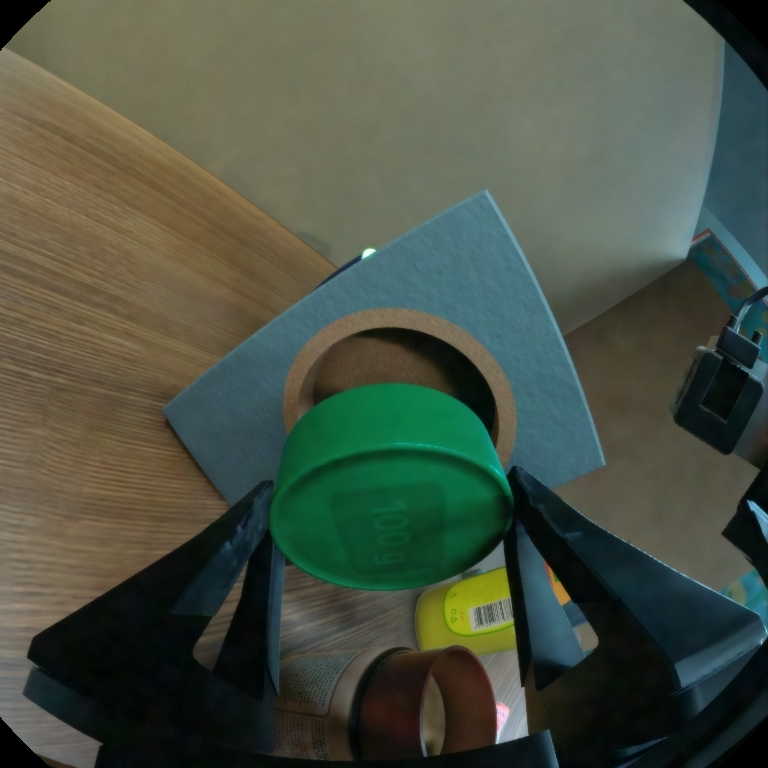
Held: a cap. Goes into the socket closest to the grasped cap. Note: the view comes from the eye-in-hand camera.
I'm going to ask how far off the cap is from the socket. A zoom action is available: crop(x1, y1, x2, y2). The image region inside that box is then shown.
crop(200, 200, 650, 650)
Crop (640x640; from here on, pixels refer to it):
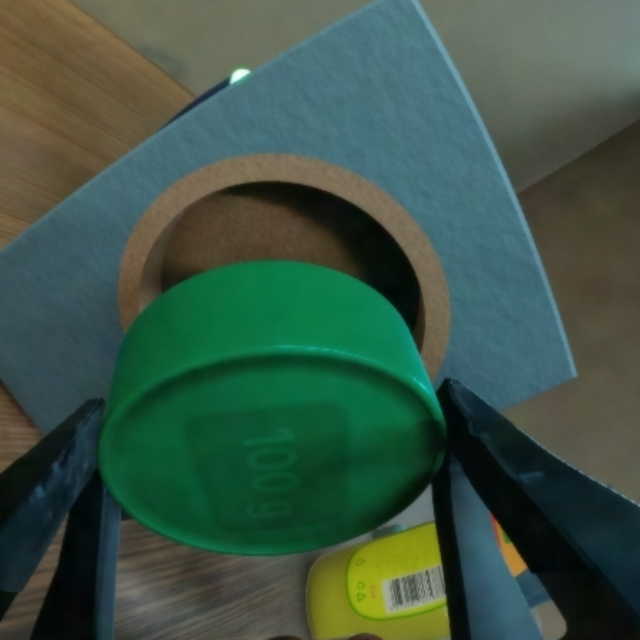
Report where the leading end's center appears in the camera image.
(267, 391)
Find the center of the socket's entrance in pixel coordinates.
(275, 327)
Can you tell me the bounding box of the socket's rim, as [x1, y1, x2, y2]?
[139, 180, 424, 439]
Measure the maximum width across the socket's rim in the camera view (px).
290
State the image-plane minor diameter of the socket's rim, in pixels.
253
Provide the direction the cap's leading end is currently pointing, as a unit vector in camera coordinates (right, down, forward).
[-0.05, -0.50, 0.86]
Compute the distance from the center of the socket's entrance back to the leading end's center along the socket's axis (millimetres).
12
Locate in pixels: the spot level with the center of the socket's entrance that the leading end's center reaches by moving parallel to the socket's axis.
(276, 363)
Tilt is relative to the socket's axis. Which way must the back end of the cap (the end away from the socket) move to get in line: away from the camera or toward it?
Toward it
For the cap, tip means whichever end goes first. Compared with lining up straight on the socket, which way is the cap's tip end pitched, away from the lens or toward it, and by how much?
Toward the lens, 5°
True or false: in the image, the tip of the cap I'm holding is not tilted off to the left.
False
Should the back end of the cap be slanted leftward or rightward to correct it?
It should be slanted leftward.
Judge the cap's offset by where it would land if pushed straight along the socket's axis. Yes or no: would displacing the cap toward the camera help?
Yes
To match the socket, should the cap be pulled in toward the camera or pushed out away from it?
Pulled in
